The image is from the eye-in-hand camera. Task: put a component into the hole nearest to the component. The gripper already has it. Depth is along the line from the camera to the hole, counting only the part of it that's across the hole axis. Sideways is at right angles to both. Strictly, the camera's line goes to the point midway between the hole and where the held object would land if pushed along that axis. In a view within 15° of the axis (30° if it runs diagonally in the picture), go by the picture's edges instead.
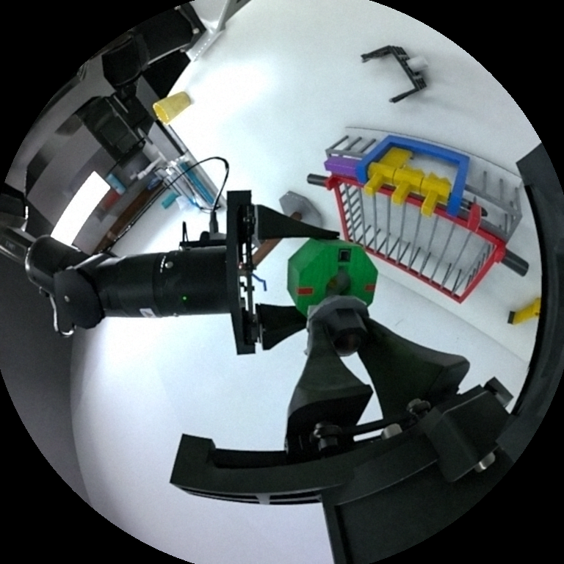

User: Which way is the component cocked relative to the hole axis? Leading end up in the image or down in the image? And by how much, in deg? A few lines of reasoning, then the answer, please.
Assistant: Leading end at [333, 307]
30 mm back along its center line: [345, 341]
If it were straight, that would be at [353, 330]
The difference has a component of 13.3 px down in the image
At about 1.77 px/mm, that's 13.3 / 1.77 = 7.5 mm
Its tail end leans asin(7.5 / 30) = 14° that way, so its leading end points up in the image
Final answer: 14 degrees up
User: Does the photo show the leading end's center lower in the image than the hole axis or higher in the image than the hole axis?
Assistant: lower
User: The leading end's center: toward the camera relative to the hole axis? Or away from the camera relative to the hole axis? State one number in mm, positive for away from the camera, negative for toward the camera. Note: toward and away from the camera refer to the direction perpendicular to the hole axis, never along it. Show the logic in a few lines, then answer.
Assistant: Leading end at [333, 307], hole at [340, 289]
Gap along the axis ≈ 15.3 mm
Pushed straight in, it lands at [325, 298]
Its miss has a component of 4.9 px toward the camera
Scale that way ≈ 1.12 px/mm
Offset = 4.9 / 1.12 = 4.4 mm
Final answer: -4.4
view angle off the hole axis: 34 degrees
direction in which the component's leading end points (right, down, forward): [-0.06, -0.54, 0.84]
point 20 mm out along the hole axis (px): [353, 300]
